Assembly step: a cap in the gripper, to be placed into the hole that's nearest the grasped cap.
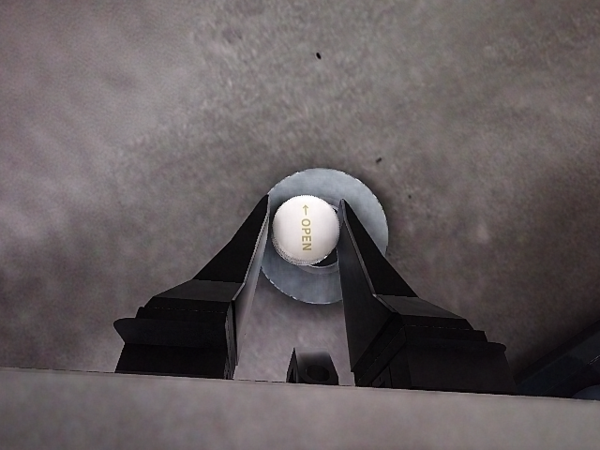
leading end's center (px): (303,234)
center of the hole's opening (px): (320,235)
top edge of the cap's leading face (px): (302,203)
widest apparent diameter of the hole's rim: 65 px
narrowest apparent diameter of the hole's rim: 64 px
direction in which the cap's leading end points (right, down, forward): [-0.10, 0.22, 0.97]
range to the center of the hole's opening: 17.2 cm
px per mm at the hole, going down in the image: 2.0
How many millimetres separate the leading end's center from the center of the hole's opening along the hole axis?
Can't tell exactly when looking along the axis: about 0 to 8 mm. A look from the side would settle it.
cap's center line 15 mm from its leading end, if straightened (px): (303,233)
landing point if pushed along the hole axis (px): (302,234)
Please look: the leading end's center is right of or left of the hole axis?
left
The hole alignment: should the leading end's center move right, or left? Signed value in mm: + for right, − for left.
9
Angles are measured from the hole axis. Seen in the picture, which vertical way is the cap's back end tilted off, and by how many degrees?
Up, 10°
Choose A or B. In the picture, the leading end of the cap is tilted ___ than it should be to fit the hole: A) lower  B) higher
A
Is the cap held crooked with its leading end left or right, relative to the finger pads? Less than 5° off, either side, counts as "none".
none
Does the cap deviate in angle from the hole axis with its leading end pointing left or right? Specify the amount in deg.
left, 5°
